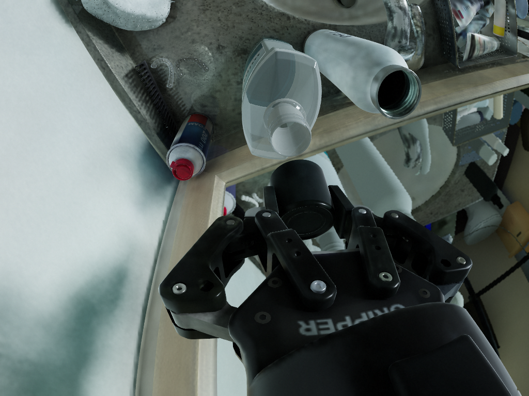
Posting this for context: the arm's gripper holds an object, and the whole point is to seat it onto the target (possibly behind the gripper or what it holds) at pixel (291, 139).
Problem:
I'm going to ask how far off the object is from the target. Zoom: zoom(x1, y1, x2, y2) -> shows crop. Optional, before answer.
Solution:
zoom(200, 80, 380, 260)
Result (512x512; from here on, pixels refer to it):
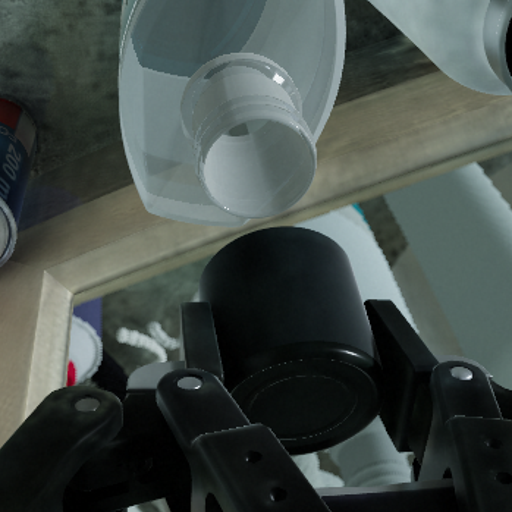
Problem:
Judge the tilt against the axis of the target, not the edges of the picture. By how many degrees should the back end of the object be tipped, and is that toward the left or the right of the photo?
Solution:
2°, toward the right.
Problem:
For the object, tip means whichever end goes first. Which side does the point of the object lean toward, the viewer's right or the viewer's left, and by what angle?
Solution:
The viewer's right, 2°
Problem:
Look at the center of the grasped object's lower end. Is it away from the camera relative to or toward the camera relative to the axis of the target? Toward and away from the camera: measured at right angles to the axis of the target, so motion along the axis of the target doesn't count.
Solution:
Away
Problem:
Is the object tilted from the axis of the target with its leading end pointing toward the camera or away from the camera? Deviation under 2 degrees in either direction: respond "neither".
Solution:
Toward
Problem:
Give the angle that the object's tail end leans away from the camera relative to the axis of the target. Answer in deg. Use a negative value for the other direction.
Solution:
4
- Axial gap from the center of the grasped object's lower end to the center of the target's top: 32.7 mm
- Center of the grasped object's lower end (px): (276,286)
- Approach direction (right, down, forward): [-0.06, -0.68, 0.73]
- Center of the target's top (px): (258,169)
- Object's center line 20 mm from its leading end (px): (287,342)
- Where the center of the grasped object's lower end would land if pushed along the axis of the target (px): (257,218)
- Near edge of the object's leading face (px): (258,227)
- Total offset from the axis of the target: 16.9 mm
